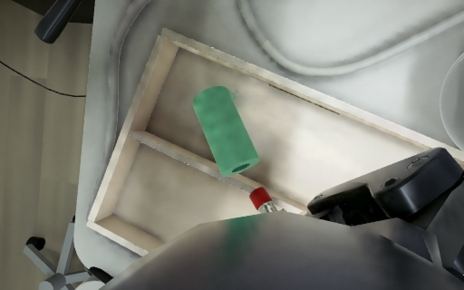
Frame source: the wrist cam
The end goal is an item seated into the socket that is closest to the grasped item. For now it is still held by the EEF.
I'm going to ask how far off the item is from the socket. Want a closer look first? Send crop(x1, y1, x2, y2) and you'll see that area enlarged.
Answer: crop(210, 130, 310, 230)
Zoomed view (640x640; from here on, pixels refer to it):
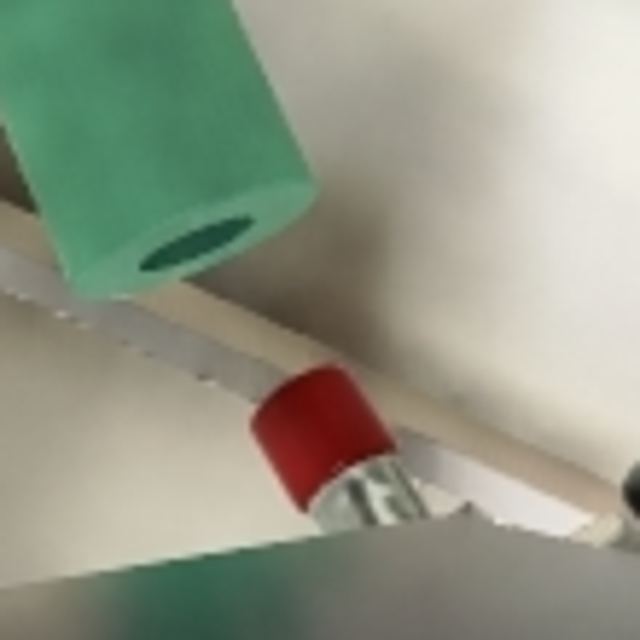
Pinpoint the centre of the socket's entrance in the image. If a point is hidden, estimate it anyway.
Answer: (197, 244)
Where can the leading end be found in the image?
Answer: (292, 390)
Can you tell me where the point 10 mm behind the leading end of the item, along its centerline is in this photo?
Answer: (344, 471)
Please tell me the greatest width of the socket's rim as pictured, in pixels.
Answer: 126 px
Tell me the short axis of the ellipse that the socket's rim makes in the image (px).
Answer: 26 px
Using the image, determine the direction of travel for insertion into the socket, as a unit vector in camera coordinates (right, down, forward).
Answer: [-0.38, -0.88, 0.29]
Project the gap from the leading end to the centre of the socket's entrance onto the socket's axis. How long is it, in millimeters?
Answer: 17.6 mm
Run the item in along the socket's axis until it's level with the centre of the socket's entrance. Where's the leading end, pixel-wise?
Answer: (222, 234)
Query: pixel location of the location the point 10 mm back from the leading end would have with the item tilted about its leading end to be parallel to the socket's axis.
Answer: (333, 482)
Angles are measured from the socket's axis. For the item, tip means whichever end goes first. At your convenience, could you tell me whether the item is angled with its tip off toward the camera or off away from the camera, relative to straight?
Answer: Away
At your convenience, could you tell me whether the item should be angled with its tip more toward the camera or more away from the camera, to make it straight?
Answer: Toward
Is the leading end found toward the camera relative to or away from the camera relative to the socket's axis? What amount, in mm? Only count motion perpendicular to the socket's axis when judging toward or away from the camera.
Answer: Unclear from this view: somewhere between 3.0 mm toward and 10.0 mm away. A closer look or another angle would help.
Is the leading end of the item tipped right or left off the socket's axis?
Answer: Left
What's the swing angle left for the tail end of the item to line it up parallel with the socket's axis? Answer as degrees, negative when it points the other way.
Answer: 8
